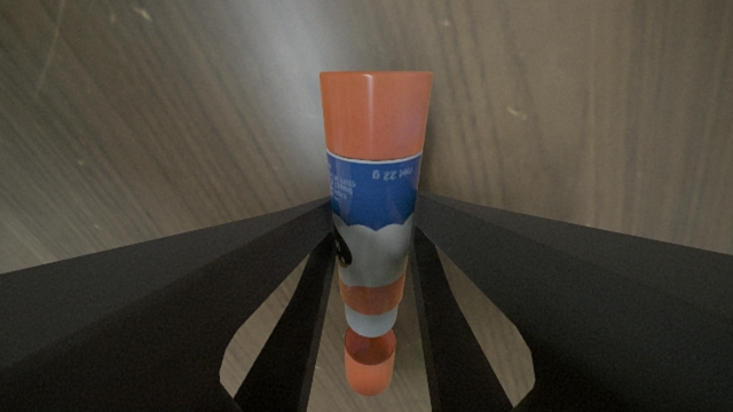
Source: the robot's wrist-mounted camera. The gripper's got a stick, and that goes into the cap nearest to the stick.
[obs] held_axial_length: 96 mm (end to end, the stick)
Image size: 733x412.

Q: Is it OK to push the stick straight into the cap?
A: No. Swing the stick's tail end 11 deg to the far side, pivoting on its leading end. Move the stick 3 mm to the far side. Then push it straight in.
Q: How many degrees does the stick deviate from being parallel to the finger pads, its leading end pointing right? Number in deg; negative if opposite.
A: 0
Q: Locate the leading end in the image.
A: [371, 310]
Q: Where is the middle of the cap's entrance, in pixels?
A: [369, 338]
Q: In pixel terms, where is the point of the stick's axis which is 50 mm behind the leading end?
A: [372, 226]
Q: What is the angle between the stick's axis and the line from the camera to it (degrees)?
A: 32 deg
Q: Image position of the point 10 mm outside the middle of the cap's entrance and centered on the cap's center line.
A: [370, 324]
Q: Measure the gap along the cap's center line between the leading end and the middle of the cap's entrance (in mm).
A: 23 mm
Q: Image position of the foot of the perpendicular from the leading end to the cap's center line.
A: [371, 305]
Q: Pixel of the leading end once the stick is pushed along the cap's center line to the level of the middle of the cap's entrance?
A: [369, 344]
